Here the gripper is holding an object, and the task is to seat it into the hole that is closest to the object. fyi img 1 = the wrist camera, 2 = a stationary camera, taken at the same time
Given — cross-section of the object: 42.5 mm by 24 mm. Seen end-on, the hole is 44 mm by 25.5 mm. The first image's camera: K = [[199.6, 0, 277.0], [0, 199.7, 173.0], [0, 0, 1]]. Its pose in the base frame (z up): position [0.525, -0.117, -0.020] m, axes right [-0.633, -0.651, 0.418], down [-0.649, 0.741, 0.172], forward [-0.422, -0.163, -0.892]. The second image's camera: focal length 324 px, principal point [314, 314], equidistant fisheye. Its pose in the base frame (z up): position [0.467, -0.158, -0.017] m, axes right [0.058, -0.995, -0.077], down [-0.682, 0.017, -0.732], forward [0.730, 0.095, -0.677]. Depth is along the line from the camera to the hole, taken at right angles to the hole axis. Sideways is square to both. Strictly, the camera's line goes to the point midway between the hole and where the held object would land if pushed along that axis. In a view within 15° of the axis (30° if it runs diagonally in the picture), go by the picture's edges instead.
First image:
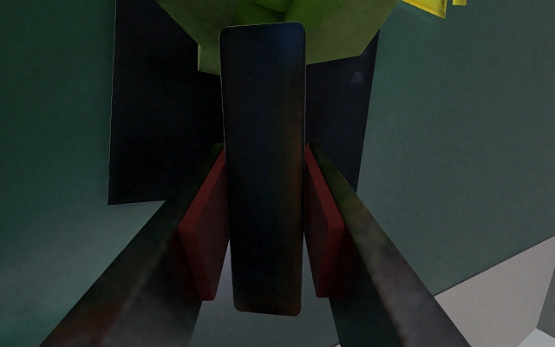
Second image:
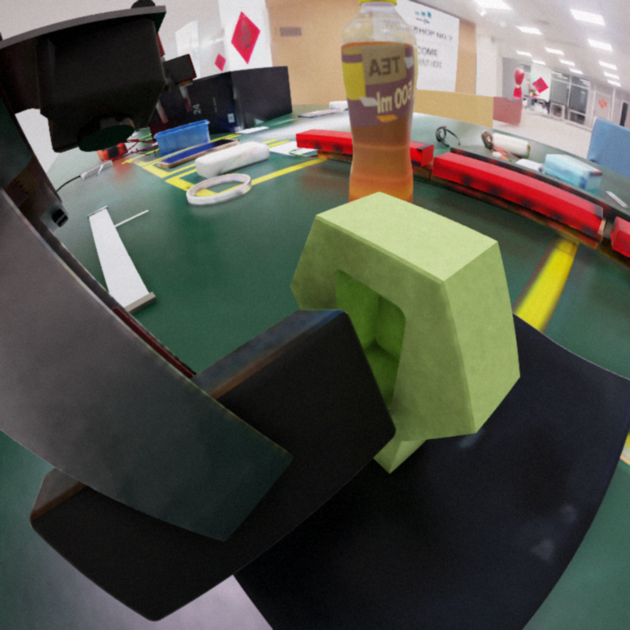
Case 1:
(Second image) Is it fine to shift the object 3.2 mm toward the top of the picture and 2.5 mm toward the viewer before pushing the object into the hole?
No. Swing the object's rear end 4 degrees toward the top of the picture and 3 degrees away from the viewer, pivoting on its leading end. Twist it 31 degrees clockwise, as seen from its rear end. Then make that move, and slide it straight in.

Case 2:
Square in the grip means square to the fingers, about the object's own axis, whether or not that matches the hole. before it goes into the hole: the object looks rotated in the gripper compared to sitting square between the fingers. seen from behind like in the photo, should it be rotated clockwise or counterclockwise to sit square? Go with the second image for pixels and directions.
clockwise

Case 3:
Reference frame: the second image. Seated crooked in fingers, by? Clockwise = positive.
-8°

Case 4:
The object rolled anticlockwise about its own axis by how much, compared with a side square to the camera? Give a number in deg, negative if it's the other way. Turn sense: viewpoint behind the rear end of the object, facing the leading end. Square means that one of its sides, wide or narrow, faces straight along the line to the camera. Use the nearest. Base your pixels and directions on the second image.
-31
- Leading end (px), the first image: [271, 53]
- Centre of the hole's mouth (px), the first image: [273, 25]
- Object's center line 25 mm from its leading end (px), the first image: [272, 125]
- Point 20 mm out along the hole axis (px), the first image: [268, 88]
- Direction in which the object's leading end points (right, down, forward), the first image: [-0.01, -0.98, -0.17]
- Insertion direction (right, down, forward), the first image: [0.08, -0.99, -0.15]
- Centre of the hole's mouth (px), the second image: [365, 346]
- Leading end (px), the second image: [351, 370]
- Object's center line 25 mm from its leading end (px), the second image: [284, 423]
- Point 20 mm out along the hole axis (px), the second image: [310, 383]
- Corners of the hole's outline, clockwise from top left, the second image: [334, 265], [407, 312], [389, 412], [339, 367]
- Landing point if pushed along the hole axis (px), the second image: [368, 357]
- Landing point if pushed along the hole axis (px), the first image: [272, 32]

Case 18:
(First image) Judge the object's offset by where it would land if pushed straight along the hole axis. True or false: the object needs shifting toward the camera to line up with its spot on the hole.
True
